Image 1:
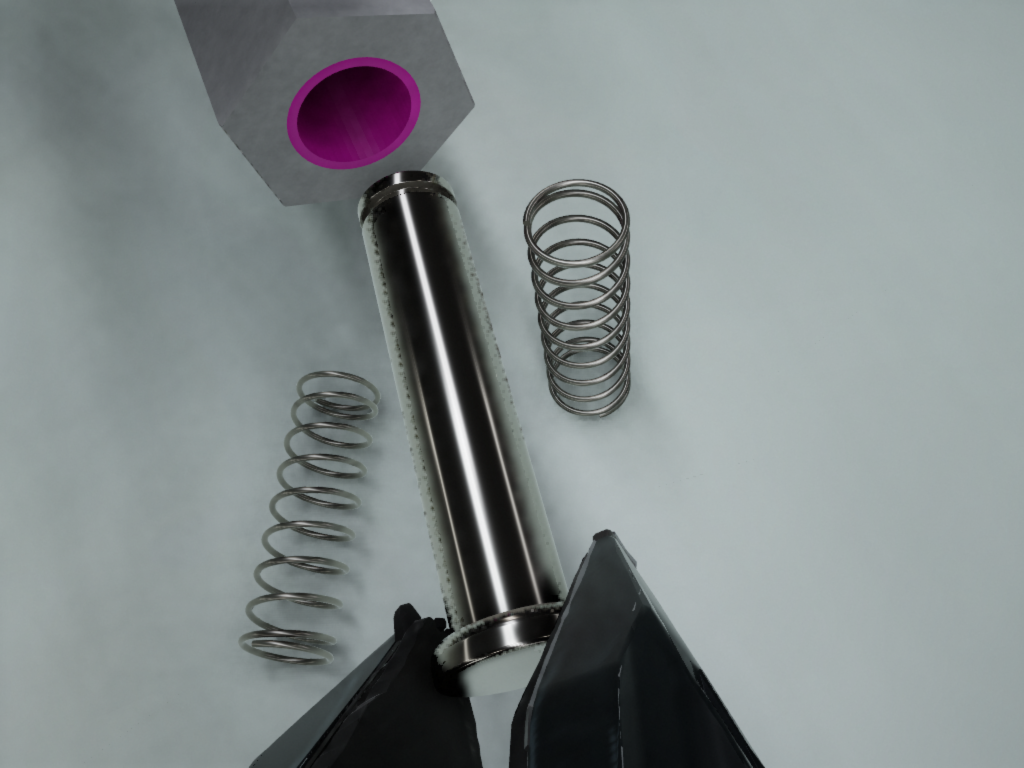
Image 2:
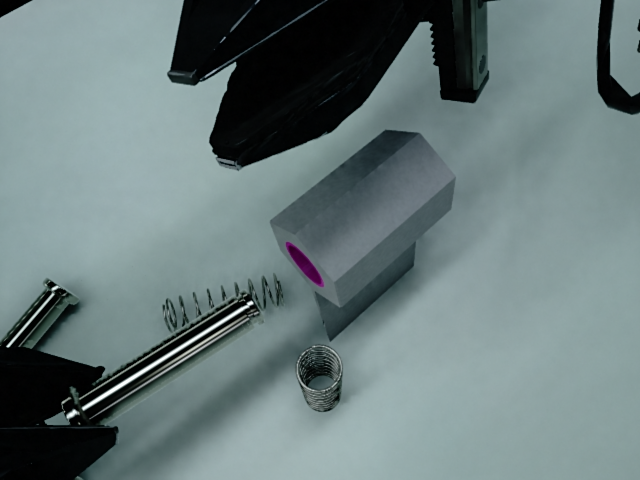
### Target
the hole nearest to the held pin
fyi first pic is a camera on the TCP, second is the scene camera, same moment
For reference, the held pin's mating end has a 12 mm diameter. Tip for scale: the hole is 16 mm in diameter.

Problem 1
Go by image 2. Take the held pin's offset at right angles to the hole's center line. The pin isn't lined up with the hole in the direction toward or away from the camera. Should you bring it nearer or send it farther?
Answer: Farther
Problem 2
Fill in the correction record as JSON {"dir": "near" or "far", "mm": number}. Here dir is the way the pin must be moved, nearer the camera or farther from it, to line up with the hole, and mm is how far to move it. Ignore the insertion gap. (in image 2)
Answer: {"dir": "far", "mm": 3}
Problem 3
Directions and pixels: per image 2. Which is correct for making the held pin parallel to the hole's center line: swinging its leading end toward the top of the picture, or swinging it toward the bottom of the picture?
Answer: Up
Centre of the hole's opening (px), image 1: (355, 116)
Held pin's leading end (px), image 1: (405, 201)
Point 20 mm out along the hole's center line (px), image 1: (403, 219)
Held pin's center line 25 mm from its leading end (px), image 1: (449, 372)
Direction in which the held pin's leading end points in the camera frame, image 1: [-0.24, -0.84, 0.48]
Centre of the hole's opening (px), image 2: (304, 264)
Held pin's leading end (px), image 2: (255, 304)
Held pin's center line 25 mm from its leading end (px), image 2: (182, 350)
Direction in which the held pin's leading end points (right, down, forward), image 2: [0.83, -0.52, 0.20]
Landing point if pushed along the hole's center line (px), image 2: (305, 262)
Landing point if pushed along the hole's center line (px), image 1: (355, 95)
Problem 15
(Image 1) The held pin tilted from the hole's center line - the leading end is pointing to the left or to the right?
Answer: Right
